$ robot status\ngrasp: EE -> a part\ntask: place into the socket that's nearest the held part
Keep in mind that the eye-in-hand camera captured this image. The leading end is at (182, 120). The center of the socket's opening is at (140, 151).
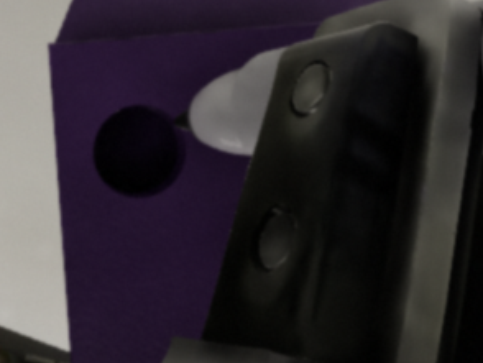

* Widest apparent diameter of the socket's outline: 94 px
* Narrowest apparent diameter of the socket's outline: 91 px
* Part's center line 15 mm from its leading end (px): (231, 113)
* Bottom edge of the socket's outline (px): (139, 198)
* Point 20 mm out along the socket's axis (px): (148, 152)
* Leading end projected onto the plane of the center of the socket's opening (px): (174, 122)
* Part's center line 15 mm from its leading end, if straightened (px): (192, 119)

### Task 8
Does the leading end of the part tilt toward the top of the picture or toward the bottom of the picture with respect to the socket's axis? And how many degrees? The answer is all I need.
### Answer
3° down

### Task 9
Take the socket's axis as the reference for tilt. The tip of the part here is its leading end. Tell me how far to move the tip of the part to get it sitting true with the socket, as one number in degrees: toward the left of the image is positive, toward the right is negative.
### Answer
-24°

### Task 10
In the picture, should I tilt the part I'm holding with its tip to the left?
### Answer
No

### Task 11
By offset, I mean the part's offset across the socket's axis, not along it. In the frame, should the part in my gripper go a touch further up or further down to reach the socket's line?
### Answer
down

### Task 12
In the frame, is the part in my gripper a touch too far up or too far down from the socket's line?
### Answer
up

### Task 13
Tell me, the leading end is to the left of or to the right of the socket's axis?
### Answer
Right

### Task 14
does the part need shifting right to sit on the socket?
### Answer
no
